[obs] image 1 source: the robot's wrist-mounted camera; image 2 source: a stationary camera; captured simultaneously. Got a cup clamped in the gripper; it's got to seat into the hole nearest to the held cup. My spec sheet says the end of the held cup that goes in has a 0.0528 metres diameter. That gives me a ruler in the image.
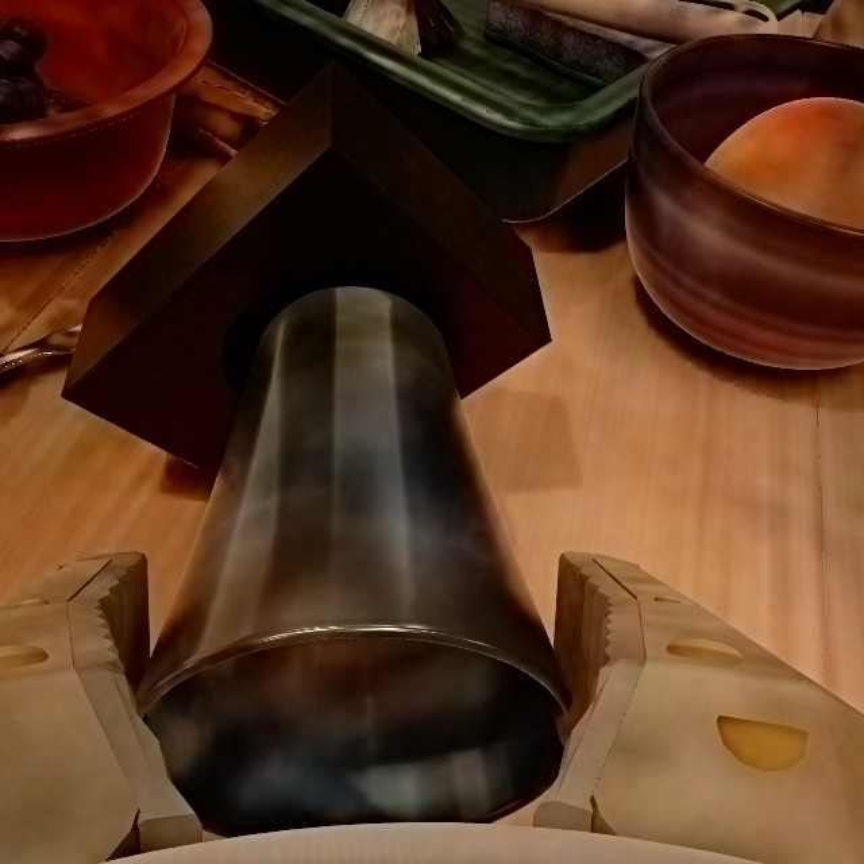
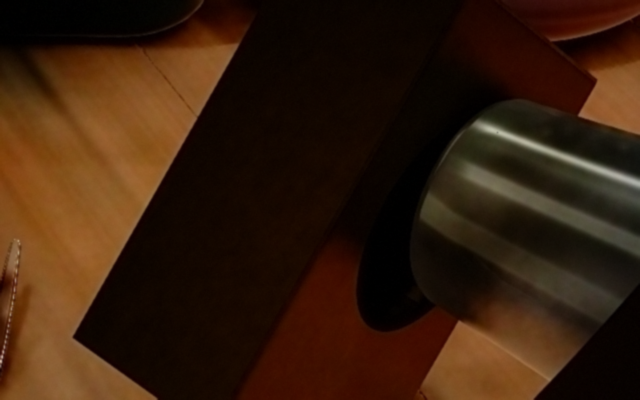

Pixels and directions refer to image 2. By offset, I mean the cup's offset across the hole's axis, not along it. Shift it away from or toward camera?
Toward
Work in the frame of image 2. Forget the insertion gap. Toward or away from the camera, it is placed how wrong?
Too far away from the camera
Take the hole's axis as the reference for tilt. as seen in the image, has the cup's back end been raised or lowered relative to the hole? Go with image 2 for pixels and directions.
it's been raised.
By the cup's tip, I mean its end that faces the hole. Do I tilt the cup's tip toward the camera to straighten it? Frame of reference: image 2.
Yes.
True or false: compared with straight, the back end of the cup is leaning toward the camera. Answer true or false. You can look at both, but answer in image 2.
true
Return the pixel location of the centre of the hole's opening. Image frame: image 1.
[325, 364]
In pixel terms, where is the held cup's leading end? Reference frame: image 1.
[352, 360]
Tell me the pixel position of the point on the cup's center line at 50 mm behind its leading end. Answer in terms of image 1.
[351, 506]
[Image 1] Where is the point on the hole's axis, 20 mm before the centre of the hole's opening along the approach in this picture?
[324, 420]
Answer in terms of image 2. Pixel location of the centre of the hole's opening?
[437, 223]
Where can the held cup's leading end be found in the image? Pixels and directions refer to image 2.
[475, 199]
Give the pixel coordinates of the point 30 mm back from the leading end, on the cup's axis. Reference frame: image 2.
[588, 252]
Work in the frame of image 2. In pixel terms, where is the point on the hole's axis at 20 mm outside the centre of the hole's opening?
[509, 267]
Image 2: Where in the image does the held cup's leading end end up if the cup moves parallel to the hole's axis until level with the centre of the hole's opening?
[459, 190]
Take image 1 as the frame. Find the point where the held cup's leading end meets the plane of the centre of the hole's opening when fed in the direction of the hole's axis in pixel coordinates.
[352, 349]
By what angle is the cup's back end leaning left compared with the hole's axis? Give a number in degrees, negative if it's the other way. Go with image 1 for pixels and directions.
0
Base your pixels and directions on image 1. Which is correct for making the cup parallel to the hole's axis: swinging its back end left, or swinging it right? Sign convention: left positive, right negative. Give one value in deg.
0
